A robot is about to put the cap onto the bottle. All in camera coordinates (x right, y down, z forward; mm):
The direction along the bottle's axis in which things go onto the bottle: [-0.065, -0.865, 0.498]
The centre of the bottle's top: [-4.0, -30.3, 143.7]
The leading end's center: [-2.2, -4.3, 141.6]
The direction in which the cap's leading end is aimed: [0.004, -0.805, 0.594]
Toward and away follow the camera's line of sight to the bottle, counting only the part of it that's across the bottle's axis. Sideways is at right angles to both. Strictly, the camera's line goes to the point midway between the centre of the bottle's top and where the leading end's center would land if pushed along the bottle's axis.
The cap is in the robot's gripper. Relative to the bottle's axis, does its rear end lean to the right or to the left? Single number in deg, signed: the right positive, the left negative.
-3.8
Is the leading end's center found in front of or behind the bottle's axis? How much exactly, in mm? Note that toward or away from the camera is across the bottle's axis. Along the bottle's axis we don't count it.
Behind, 11.2 mm
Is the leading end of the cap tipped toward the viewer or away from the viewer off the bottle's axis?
Away
